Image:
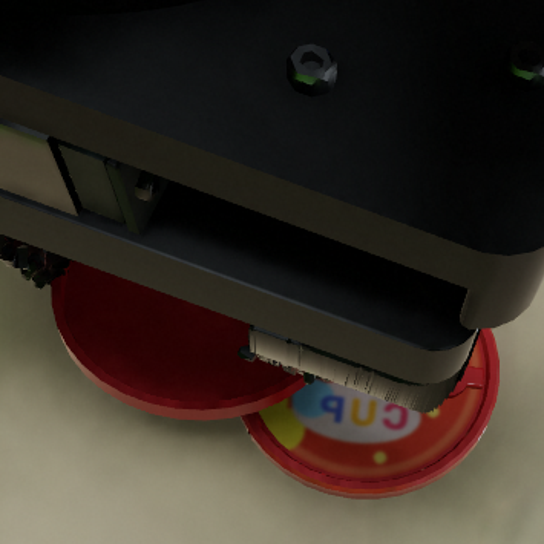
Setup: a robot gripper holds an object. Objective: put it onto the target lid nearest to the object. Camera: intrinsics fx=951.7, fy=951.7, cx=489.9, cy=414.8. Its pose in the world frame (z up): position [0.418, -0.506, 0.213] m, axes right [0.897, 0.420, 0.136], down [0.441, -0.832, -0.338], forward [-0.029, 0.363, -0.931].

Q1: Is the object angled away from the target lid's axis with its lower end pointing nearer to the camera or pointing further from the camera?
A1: Nearer
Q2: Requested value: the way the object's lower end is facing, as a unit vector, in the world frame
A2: [0.01, -0.16, -0.99]
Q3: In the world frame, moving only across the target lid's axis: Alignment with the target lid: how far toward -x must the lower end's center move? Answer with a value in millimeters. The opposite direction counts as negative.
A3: -30.0
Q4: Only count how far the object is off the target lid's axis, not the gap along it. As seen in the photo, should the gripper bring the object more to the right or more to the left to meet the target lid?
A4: It should bring it more to the right.
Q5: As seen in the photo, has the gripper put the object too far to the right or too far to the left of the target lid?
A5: It has put it too far to the left.
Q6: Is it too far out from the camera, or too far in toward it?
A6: Too far out from the camera, 14.0 mm.
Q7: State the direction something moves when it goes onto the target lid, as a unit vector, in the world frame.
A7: [0.00, 0.00, -1.00]
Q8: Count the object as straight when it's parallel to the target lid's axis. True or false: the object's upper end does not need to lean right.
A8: true
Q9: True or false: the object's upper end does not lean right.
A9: false
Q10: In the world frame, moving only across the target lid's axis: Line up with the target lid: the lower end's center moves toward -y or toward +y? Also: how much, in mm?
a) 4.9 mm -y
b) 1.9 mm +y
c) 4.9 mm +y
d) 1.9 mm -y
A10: c
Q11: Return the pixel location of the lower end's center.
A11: x=206, y=299
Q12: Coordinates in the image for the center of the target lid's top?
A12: x=368, y=363
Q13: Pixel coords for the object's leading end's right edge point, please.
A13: x=345, y=290
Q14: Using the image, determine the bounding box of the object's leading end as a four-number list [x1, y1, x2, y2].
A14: [56, 191, 345, 421]
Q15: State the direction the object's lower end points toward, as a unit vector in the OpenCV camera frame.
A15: [-0.19, 0.47, 0.86]
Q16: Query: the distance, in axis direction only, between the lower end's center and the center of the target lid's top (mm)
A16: 6.2 mm
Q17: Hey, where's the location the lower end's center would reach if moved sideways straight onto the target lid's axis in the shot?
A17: x=368, y=350
